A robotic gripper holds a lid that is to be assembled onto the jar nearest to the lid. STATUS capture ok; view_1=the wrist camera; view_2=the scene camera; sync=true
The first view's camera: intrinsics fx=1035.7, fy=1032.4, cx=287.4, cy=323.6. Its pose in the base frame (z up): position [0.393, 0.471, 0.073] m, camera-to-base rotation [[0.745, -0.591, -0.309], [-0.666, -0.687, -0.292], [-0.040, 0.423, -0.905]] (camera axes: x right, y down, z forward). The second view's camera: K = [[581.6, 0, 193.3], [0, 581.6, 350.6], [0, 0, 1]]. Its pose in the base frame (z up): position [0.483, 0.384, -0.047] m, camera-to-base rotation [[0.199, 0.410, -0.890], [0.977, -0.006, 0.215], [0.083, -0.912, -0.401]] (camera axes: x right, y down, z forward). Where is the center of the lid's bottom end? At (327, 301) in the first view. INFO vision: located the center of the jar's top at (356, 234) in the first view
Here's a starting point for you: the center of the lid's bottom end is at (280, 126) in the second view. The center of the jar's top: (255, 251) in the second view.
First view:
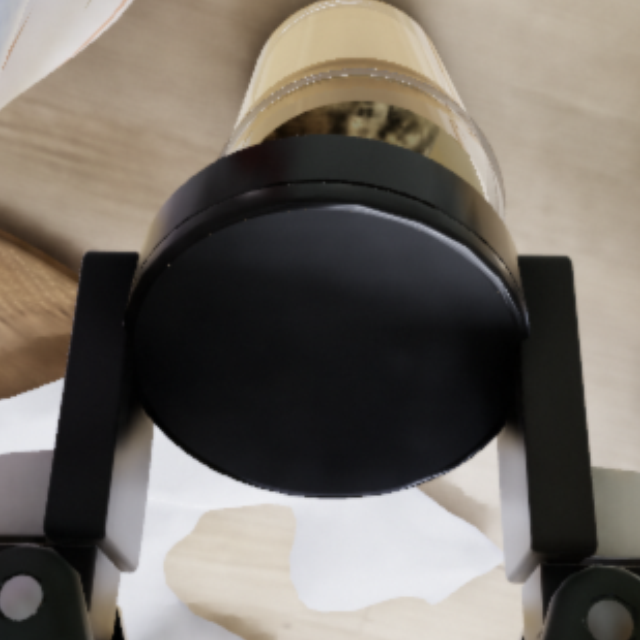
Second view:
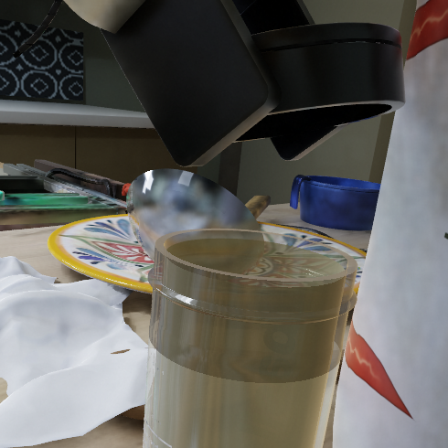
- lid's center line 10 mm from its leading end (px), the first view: (324, 352)
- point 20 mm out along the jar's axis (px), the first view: (359, 284)
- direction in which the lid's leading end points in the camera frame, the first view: [0.07, -0.65, 0.76]
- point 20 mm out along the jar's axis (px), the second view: (267, 158)
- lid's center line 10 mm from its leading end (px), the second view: (275, 76)
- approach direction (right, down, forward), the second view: [-0.08, 0.91, 0.40]
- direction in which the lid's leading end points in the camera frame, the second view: [0.13, 0.96, 0.25]
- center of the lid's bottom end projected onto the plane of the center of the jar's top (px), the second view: (263, 247)
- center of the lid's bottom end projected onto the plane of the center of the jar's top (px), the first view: (328, 232)
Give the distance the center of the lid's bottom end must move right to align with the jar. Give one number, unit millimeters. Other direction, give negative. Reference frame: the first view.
4.3
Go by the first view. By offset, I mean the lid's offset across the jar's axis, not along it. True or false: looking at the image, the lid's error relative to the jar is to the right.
False
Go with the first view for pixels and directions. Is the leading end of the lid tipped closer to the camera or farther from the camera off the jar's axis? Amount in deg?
closer, 15.1 degrees
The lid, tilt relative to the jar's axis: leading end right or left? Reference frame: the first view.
right
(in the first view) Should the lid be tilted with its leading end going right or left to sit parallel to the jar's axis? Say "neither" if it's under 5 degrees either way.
neither
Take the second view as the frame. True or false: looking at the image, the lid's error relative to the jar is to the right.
True
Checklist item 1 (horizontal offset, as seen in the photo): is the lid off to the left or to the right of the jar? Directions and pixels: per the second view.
Right
